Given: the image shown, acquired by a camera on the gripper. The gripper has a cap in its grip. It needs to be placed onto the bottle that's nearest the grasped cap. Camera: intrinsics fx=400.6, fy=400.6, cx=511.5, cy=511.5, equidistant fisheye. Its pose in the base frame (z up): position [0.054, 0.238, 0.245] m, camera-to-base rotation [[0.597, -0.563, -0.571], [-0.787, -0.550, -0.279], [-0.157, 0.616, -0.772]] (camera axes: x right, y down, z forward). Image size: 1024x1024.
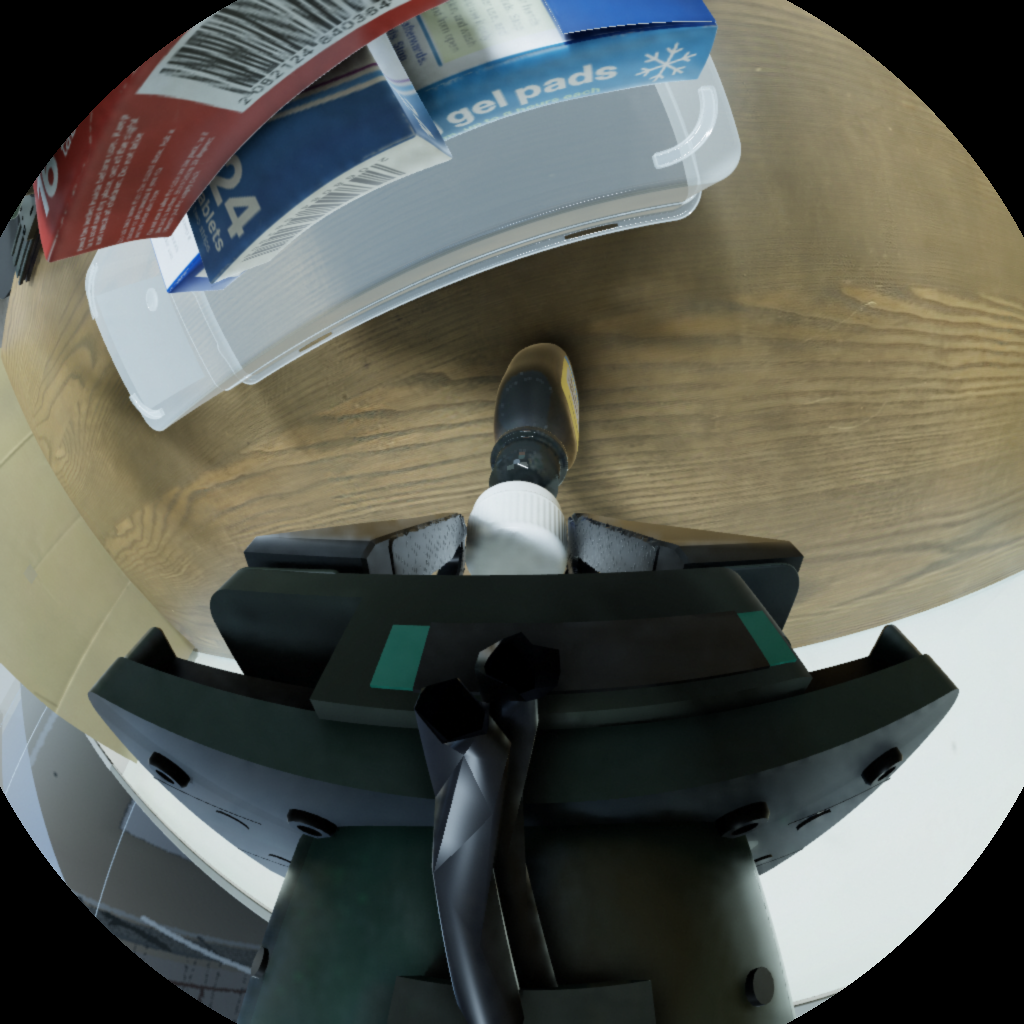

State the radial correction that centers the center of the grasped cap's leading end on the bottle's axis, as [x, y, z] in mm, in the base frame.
[2.0, 1.4, 0.0]

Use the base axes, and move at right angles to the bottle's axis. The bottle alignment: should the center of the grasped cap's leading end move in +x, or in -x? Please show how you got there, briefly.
Move right ≈ -0.4 mm, along [0.46, -0.89, 0.00]
Move away from the camera ≈ -2.4 mm, along [-0.89, -0.46, 0.00]
x: -0.4 × 0.46 + -2.4 × -0.89 = 2.0 mm
Answer: +x

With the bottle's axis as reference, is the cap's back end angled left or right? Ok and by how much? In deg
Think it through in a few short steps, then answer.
Leading end at (517, 517)
20 mm back along its center line: (516, 561)
If it were straight, that would be at (506, 561)
The difference has a component of 9.1 px right
At about 3.52 px/mm, that's 9.1 / 3.52 = 2.6 mm
Its back end leans asin(2.6 / 20) = 7° that way, so its leading end points left
Answer: right, 7 deg

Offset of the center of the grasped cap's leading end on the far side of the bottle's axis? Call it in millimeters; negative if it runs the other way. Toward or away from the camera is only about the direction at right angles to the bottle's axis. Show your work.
Leading end at (517, 517), bottle at (523, 487)
Gap along the axis ≈ 13.4 mm
Pushed straight on, it lands at (522, 493)
Its miss has a component of 5.6 px away from the camera
Scale that way ≈ 2.34 px/mm
Offset = 5.6 / 2.34 = 2.4 mm
Answer: 2.4

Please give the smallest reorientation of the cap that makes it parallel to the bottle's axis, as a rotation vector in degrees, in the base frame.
[-6, -5, 0]

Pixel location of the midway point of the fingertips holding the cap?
(517, 530)

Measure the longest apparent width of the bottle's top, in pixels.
70 px

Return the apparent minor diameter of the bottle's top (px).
56 px
